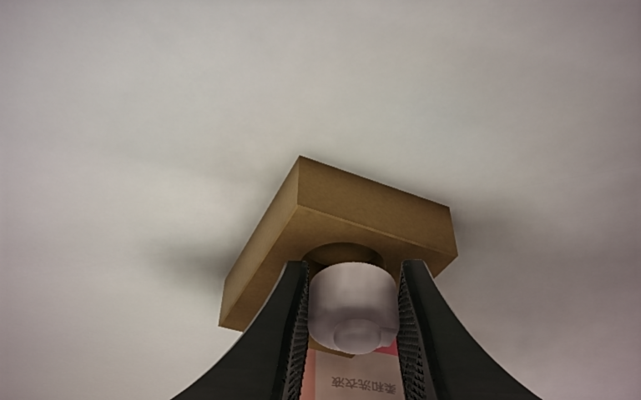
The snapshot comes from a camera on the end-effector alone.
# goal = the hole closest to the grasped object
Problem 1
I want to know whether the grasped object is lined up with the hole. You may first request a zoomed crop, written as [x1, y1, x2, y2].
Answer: [250, 170, 450, 370]
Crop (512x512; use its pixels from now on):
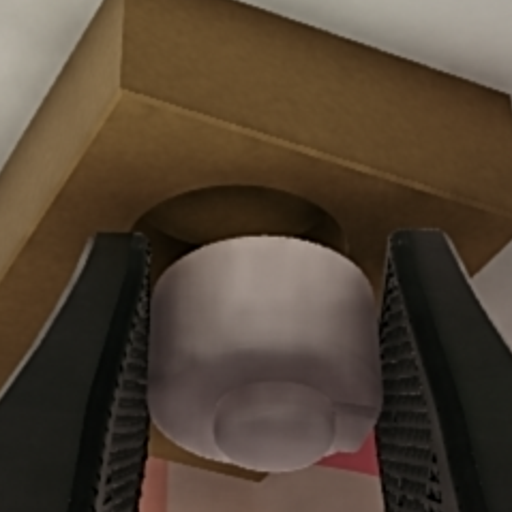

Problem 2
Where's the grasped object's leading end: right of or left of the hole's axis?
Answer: Right

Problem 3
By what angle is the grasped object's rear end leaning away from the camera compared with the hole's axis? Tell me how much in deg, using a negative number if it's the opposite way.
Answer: -0.2

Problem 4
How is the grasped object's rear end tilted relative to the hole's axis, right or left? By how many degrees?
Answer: Left, 0.4°

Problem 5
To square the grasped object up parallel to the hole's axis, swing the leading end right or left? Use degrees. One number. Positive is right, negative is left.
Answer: -0.4

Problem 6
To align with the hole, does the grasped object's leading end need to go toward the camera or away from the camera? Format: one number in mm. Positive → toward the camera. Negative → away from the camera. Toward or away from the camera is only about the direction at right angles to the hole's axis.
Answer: -4.5

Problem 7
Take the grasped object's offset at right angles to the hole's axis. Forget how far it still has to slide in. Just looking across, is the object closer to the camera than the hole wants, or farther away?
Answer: closer
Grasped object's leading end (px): (262, 299)
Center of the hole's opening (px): (235, 255)
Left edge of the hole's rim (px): (123, 257)
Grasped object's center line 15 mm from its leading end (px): (264, 415)
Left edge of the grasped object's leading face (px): (150, 300)
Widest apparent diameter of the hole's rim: 225 px
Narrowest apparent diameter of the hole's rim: 134 px
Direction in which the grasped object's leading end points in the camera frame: [0.02, -0.73, 0.69]
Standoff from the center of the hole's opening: 9.5 mm
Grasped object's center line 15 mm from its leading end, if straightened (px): (265, 415)
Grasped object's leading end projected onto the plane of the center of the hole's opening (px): (260, 232)
